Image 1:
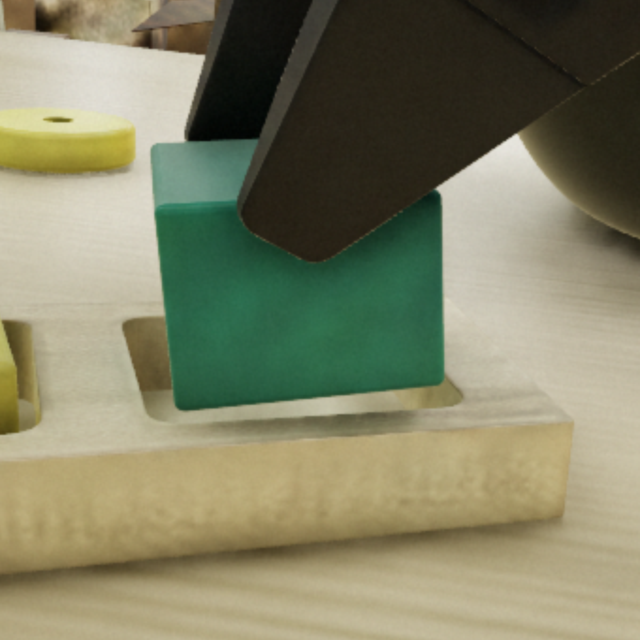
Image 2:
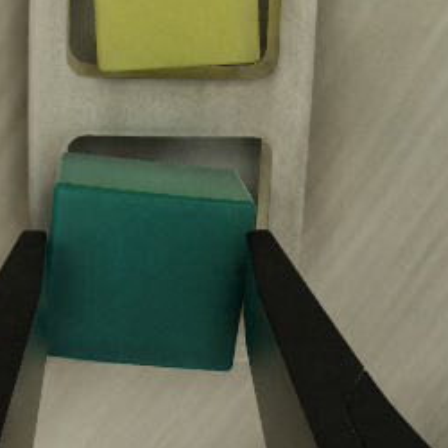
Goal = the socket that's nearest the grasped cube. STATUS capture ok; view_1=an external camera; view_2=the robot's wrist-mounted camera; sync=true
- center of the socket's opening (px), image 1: (286, 358)
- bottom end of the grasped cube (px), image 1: (298, 351)
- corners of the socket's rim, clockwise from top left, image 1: (118, 316), (388, 308), (472, 405), (149, 425)
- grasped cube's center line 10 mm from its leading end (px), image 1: (294, 278)
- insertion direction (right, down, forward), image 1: [-0.10, 0.94, 0.34]
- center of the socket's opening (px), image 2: (166, 230)
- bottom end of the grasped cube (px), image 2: (140, 238)
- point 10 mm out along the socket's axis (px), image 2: (170, 251)
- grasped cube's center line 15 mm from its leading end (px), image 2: (143, 264)
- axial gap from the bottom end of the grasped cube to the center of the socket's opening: 2.9 mm
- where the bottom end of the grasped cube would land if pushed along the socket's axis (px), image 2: (139, 233)
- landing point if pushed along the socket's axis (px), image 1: (298, 372)
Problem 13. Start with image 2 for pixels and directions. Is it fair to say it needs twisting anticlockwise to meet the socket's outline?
Yes
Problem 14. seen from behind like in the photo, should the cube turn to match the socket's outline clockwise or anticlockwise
anticlockwise
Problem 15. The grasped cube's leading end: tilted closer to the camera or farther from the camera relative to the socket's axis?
farther
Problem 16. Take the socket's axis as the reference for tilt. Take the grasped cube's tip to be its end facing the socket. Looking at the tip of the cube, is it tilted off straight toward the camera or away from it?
Away
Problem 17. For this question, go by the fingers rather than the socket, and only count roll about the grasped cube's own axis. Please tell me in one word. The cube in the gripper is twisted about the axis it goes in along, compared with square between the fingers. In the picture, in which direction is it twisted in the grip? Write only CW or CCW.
CW
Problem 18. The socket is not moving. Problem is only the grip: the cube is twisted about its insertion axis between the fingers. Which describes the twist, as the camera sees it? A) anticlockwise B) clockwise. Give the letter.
B
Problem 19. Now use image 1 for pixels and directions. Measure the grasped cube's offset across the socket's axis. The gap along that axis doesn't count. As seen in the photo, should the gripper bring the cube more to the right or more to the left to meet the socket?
It should bring it more to the left.
